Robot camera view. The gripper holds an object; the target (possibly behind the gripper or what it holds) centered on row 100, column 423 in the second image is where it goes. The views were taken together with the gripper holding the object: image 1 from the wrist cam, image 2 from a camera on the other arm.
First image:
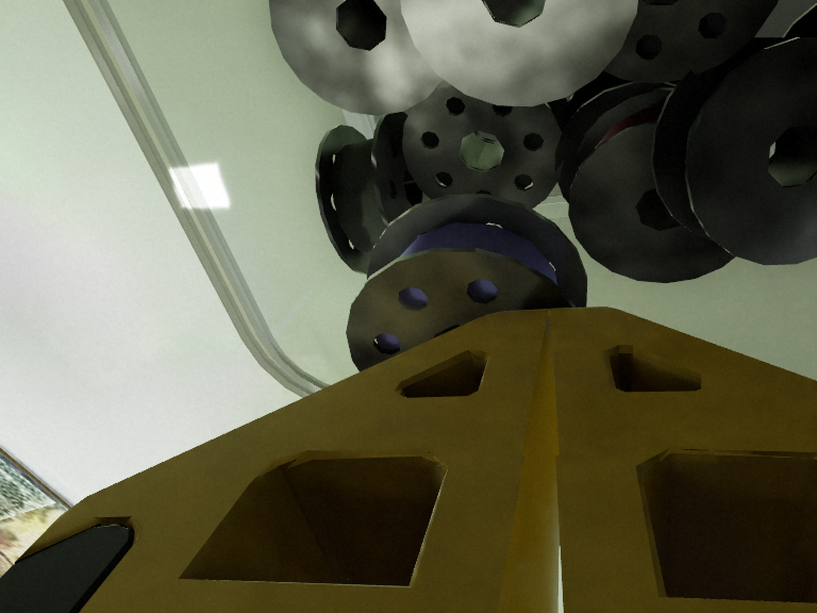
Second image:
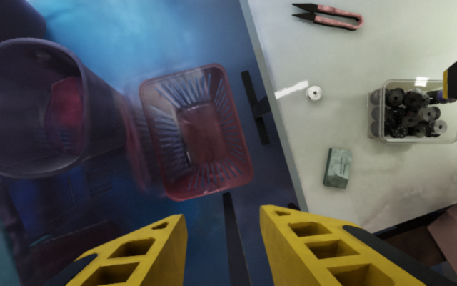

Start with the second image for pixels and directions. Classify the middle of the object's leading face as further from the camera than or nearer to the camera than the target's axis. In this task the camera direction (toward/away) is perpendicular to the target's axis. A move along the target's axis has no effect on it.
Nearer
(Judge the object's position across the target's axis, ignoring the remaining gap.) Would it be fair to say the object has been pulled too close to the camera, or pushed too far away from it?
pulled
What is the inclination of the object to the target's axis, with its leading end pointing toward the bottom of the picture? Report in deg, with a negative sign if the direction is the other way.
1
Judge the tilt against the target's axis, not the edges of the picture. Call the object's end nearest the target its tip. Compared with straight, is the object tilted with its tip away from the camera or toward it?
It's tilted with its tip away from the camera.
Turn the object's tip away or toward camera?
toward
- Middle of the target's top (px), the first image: (481,152)
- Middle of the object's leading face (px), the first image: (475,288)
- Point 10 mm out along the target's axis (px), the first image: (465,192)
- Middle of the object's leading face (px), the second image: (443,96)
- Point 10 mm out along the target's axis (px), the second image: (431,98)
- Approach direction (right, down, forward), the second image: [-0.06, -0.03, 1.00]
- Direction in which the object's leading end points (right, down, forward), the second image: [0.02, -0.03, 1.00]
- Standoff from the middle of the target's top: 29.7 mm
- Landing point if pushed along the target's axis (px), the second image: (420,100)
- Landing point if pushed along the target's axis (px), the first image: (521,143)
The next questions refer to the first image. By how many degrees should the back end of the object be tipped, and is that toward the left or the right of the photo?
4°, toward the left.
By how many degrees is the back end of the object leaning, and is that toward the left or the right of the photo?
4°, toward the right.
